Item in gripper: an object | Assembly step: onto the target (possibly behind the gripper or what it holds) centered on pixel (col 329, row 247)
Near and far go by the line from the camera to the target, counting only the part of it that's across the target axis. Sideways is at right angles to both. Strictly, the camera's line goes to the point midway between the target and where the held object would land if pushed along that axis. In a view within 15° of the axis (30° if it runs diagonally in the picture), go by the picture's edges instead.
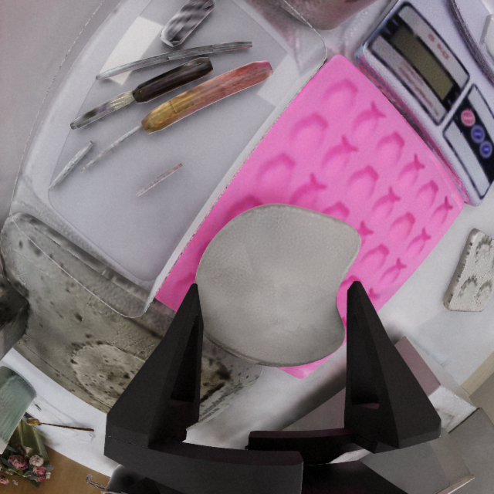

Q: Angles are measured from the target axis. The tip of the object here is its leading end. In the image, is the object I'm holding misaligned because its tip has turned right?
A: Yes
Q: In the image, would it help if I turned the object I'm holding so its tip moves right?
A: No
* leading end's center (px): [281, 294]
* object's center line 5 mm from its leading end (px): [281, 300]
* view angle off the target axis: 30°
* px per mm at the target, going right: 1.6
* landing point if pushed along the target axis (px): [273, 270]
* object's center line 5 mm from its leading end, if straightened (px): [282, 299]
